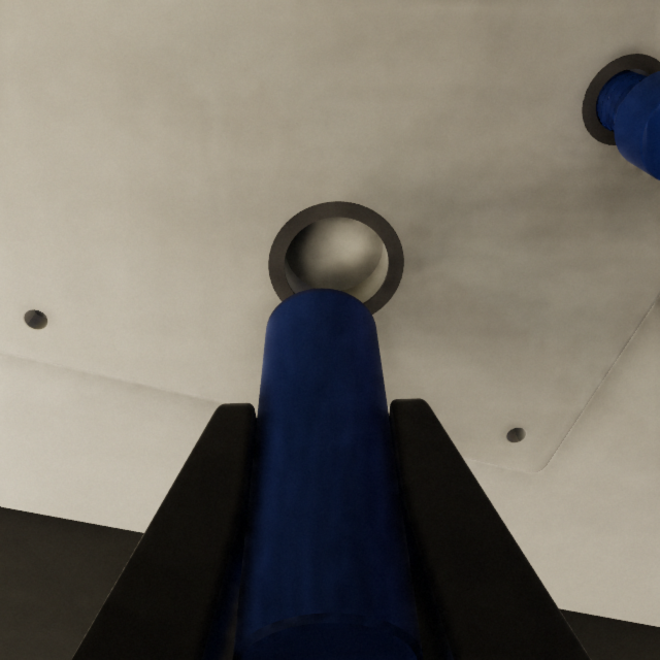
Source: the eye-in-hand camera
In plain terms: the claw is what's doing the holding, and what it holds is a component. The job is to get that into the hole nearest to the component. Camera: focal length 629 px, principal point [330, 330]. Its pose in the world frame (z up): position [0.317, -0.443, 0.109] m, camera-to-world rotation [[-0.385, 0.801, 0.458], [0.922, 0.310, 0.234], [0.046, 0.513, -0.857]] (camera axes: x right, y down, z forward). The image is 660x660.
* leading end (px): [321, 333]
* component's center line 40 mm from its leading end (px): [326, 575]
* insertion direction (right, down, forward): [-0.05, -0.51, 0.86]
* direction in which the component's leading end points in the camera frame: [-0.02, -0.59, 0.81]
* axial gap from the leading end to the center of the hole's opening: 13 mm
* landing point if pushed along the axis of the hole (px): [318, 291]
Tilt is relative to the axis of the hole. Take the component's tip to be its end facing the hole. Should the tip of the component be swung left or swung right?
It should be swung left.
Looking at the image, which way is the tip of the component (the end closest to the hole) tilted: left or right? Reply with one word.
right
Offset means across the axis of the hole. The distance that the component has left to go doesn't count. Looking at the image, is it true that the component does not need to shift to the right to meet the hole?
No
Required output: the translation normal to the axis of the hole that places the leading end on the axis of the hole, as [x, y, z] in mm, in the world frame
[-5.3, 1.0, 0.0]
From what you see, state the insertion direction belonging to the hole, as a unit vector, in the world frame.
[0.00, 0.00, -1.00]
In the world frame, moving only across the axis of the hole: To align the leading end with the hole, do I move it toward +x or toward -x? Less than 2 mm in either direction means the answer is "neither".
-x
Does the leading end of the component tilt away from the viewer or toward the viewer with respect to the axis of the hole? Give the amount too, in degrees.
toward, 5 deg
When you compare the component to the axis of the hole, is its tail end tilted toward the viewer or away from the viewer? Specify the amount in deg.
away, 5 deg
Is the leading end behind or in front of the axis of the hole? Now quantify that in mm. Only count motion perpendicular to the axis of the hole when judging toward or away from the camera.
behind, 4 mm
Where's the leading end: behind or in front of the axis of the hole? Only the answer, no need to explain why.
behind
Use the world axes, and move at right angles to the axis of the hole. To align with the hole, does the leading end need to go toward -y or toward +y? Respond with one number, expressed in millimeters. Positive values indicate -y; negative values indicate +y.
-1
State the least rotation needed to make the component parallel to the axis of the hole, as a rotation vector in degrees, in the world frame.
[1, -5, 0]
